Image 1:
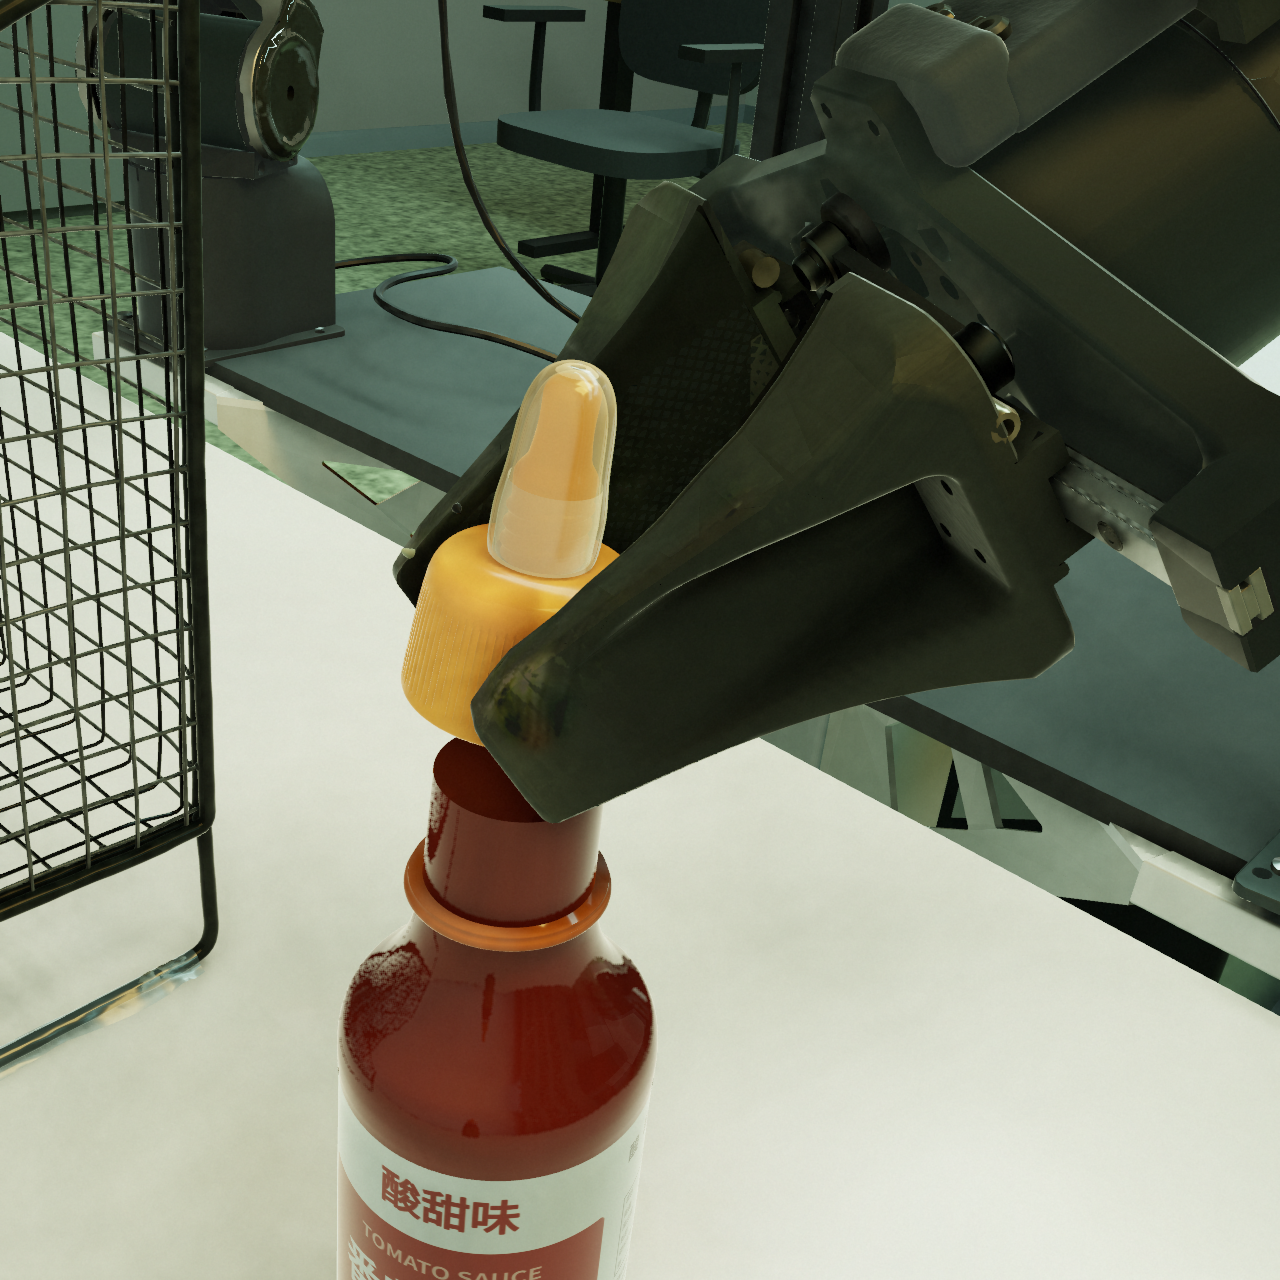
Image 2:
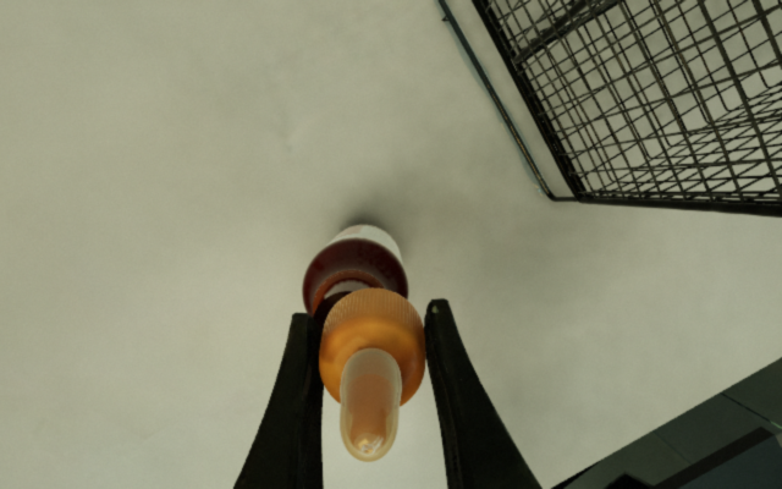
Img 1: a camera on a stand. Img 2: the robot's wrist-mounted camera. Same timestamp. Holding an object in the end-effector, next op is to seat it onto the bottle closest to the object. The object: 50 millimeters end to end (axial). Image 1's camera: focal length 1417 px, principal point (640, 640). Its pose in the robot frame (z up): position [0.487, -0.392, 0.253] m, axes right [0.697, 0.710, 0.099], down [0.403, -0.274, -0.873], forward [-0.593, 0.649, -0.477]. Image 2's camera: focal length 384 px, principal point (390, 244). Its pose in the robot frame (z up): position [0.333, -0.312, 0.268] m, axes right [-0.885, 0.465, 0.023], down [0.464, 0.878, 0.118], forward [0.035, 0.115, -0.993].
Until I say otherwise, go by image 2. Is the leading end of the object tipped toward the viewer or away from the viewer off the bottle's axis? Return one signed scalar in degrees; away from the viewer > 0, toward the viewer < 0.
-7
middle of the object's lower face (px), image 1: (513, 695)
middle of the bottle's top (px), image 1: (520, 770)
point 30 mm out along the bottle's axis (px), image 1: (533, 580)
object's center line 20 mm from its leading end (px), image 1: (537, 571)
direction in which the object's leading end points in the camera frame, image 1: [-0.21, 0.87, 0.44]
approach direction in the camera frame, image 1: [-0.10, 0.87, 0.48]
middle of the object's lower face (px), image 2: (373, 334)
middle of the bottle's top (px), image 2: (347, 326)
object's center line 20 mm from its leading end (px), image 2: (372, 367)
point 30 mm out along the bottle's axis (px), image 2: (337, 363)
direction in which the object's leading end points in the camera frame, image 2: [-0.02, -0.23, 0.97]
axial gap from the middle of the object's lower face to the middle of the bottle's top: 6.9 mm
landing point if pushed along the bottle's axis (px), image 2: (374, 327)
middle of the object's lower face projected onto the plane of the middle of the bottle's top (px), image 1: (510, 735)

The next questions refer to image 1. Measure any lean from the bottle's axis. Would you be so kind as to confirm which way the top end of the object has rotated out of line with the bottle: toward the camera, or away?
Away

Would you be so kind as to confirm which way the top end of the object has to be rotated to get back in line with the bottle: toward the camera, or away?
Toward
